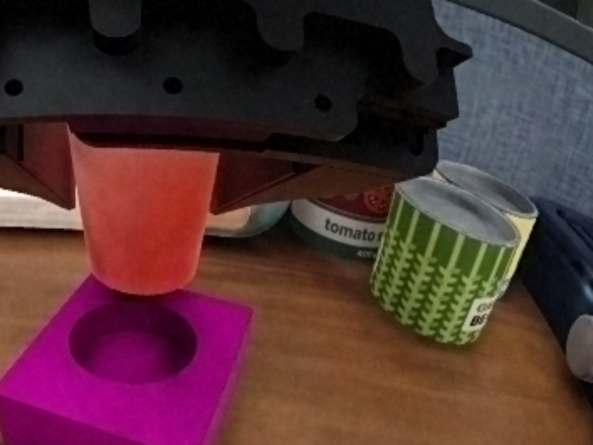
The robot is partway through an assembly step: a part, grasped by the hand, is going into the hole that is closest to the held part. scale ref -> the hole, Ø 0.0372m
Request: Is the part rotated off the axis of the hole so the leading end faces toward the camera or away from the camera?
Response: Toward
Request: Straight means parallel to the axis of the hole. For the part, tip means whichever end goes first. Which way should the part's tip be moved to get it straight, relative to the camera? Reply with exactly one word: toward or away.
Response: away
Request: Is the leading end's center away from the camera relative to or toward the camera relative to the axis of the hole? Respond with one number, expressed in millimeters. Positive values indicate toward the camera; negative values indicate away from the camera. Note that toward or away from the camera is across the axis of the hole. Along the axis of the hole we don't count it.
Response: -25.7
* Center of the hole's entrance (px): (133, 338)
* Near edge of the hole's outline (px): (131, 383)
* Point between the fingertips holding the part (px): (141, 191)
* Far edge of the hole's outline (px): (134, 300)
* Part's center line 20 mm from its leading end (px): (144, 213)
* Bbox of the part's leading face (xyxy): [92, 247, 193, 297]
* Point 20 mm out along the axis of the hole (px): (133, 279)
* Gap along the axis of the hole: 7.0 mm
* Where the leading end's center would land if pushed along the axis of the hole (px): (142, 288)
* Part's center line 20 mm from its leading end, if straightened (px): (143, 214)
